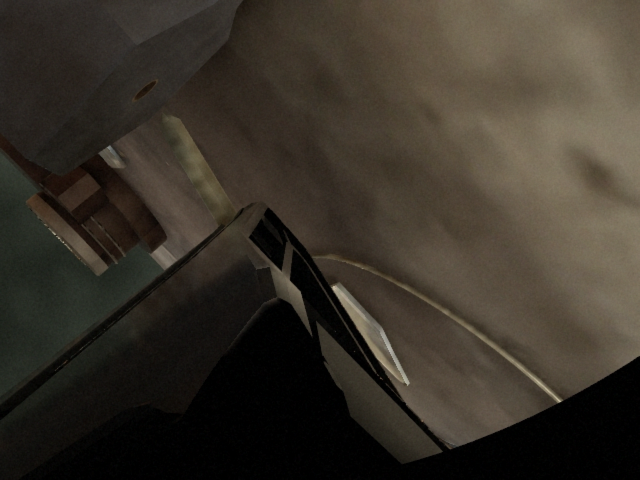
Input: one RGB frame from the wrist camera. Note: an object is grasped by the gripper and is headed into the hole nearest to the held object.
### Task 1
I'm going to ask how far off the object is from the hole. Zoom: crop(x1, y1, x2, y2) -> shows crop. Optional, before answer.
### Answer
crop(110, 50, 270, 210)
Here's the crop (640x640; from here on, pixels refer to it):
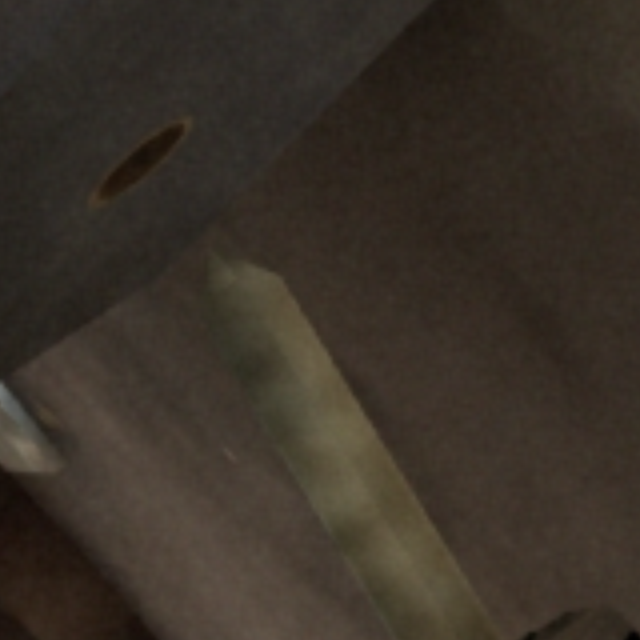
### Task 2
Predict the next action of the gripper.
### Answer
Tilt the object's back end 10° right and 18° away from the camera, pivoting on its leading end. Move the object 6.0 mm toward the camera. Then guide it straight in.
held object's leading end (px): (207, 245)
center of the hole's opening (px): (140, 162)
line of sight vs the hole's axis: 78°
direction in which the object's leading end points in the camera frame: [-0.53, -0.84, 0.14]
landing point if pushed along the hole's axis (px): (156, 188)
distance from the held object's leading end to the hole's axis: 6.0 mm
